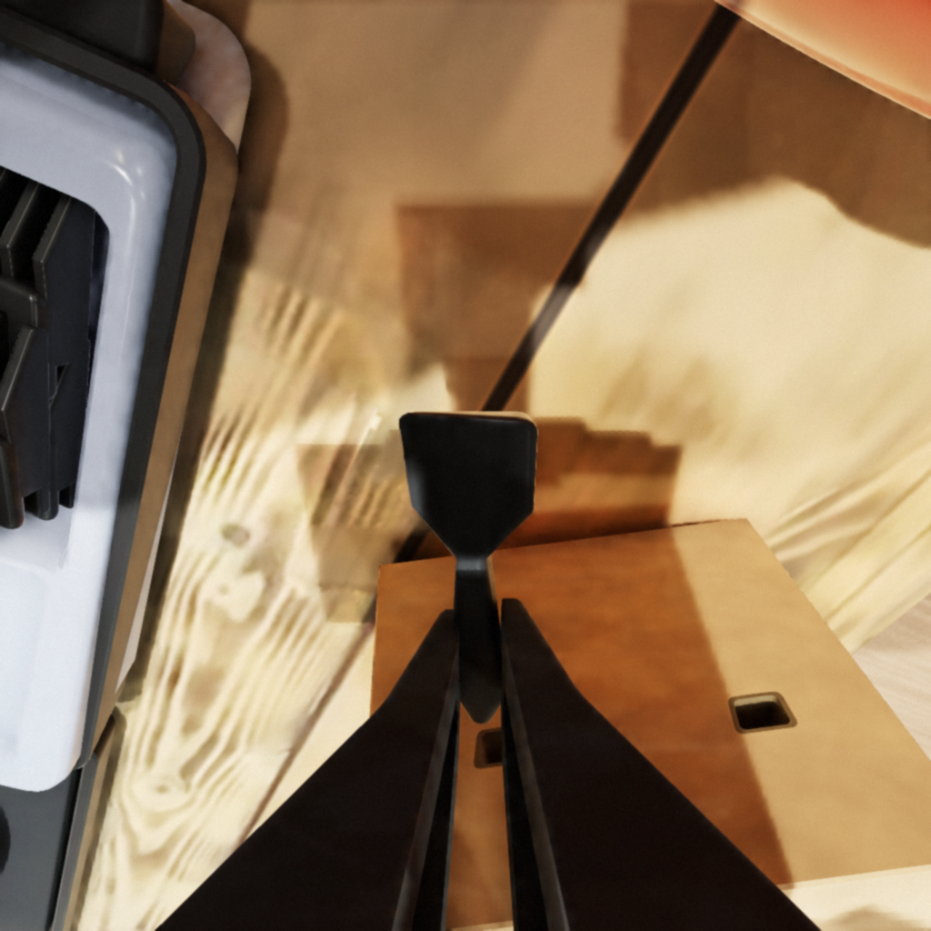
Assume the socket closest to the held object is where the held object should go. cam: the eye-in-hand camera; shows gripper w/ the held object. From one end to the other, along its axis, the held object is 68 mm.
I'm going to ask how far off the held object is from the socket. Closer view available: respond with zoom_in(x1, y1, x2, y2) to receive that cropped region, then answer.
zoom_in(340, 600, 590, 850)
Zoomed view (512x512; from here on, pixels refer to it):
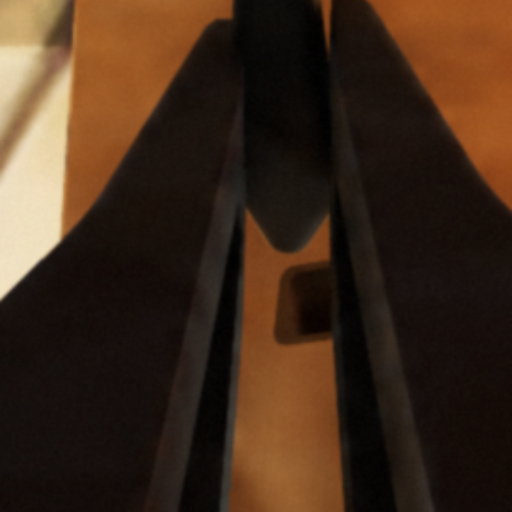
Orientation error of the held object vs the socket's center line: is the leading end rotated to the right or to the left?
left
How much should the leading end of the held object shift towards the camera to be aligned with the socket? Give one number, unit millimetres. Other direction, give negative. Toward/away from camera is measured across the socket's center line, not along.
-4
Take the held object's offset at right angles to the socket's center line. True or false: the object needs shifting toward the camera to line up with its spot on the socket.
False
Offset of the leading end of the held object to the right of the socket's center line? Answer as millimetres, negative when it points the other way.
-3
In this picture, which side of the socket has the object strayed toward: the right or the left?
It has strayed toward the left.
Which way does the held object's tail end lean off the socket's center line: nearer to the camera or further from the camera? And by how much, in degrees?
1° nearer
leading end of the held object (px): [293, 237]
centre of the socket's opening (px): [333, 298]
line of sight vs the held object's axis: 35°
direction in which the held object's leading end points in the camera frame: [0.05, 0.84, 0.54]
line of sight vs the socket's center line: 33°
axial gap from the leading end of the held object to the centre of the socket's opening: 16 mm
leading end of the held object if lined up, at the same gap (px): [322, 198]
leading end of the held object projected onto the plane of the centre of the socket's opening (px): [307, 337]
